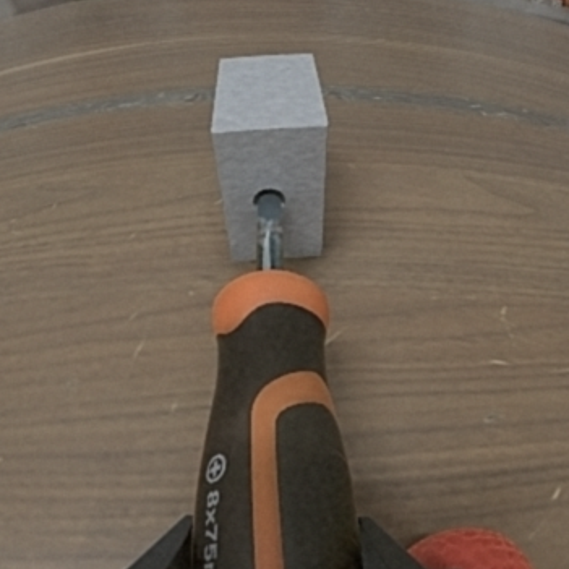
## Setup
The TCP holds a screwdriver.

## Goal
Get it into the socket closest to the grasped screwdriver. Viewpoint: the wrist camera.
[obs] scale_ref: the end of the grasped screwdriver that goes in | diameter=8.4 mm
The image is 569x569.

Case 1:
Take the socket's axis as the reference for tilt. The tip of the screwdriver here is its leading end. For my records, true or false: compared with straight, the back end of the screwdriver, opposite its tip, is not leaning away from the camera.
True
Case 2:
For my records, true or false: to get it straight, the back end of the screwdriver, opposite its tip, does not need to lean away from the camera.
False
